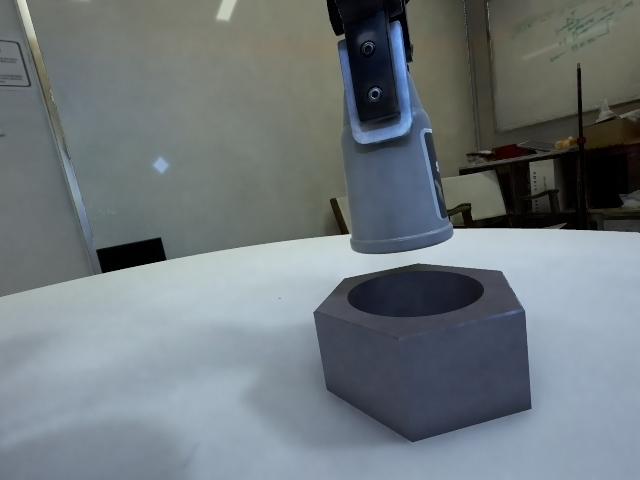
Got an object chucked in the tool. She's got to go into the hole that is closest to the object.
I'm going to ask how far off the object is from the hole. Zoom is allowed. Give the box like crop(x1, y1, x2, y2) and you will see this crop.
crop(280, 100, 570, 390)
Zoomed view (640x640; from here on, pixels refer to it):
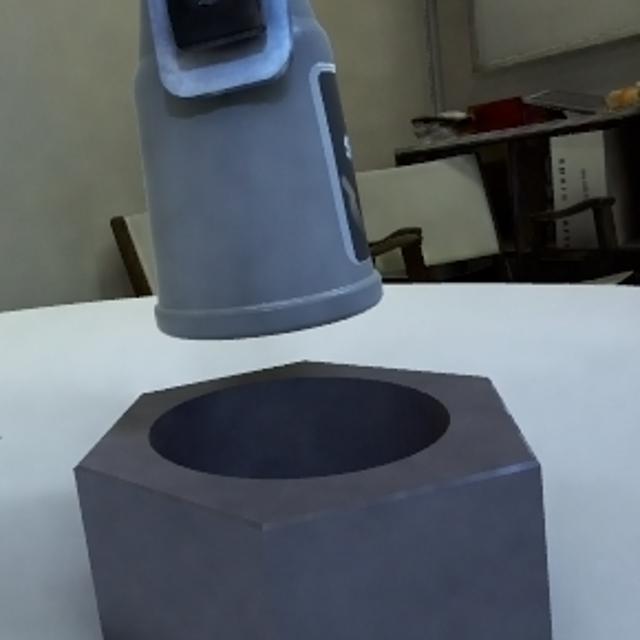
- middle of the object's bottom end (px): [266, 313]
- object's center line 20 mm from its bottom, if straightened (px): [254, 217]
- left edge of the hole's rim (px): [149, 429]
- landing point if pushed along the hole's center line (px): [274, 379]
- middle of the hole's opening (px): [289, 418]
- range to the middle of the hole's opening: 12.8 cm

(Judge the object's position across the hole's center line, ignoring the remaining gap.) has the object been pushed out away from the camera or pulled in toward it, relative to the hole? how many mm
pushed out away from the camera, 24.6 mm

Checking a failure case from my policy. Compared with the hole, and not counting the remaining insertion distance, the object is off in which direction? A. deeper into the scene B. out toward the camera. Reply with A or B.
A
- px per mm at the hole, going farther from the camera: 2.0
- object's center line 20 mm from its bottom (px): [251, 217]

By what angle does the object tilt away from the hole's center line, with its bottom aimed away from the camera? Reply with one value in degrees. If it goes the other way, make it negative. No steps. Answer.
-0.4
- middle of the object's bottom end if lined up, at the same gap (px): [280, 340]
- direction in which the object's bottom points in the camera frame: [0.19, 0.97, 0.14]
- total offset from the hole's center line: 24.7 mm
